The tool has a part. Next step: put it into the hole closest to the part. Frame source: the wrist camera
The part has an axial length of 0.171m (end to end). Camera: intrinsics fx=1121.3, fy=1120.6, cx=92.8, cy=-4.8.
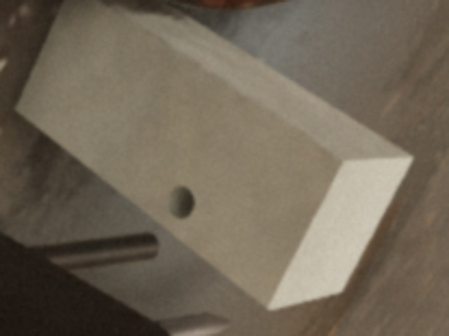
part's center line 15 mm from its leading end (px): (98, 250)
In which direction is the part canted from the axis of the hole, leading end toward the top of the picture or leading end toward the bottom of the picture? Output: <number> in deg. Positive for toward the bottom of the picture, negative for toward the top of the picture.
1
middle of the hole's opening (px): (180, 202)
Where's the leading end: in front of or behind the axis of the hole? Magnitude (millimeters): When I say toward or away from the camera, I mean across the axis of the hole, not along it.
2 mm in front
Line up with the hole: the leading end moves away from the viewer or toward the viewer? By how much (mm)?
2 mm away
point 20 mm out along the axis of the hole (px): (118, 208)
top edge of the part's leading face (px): (148, 231)
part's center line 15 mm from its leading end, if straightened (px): (99, 253)
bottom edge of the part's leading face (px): (151, 260)
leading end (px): (150, 246)
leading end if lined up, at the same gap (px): (136, 206)
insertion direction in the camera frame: [0.61, 0.09, 0.78]
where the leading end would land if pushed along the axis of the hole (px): (194, 239)
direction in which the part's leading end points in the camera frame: [0.62, 0.12, 0.78]
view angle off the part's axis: 36°
